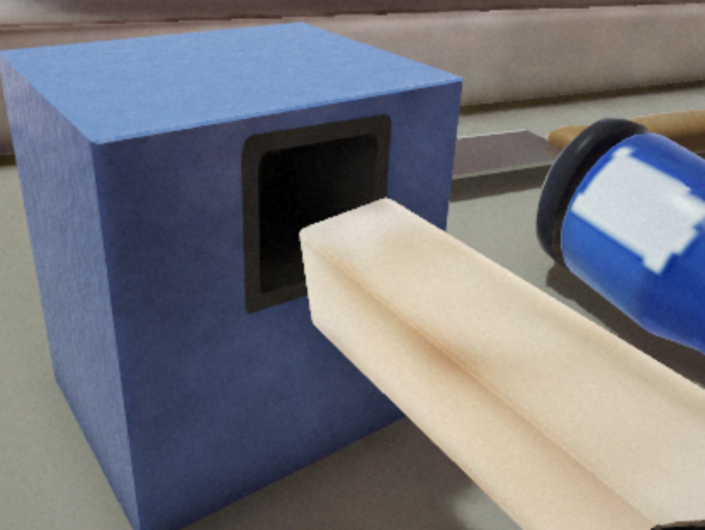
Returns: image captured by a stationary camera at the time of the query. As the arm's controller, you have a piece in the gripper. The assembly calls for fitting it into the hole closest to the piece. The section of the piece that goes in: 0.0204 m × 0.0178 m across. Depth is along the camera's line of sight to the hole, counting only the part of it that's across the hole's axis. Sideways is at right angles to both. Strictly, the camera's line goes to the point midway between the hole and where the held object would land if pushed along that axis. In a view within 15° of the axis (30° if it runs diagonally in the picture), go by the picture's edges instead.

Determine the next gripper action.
Tilt the piece's back end 2° toward the top of the picture and 2° further from the camera, pivoting on its leading end. Twist it 9° clockwise, as seen from its back end. Move the piece 3.6 mm toward the top of the picture and 5.7 mm nearer to the camera. Then slide it straight in.
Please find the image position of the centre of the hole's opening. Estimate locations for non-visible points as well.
[319, 212]
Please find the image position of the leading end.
[348, 258]
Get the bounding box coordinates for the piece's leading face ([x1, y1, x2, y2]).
[295, 191, 393, 324]
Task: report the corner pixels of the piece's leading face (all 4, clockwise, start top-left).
[295, 227], [387, 191], [393, 285], [310, 324]
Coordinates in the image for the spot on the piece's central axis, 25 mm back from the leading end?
[441, 335]
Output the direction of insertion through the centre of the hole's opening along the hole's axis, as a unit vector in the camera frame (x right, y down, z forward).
[-0.59, -0.37, 0.72]
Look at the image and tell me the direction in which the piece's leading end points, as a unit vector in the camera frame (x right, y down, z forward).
[-0.54, -0.39, 0.75]
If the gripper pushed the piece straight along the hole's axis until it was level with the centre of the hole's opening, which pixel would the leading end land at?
[327, 243]
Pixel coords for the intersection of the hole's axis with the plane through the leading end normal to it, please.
[340, 226]
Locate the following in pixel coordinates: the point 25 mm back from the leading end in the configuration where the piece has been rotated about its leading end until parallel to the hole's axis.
[449, 332]
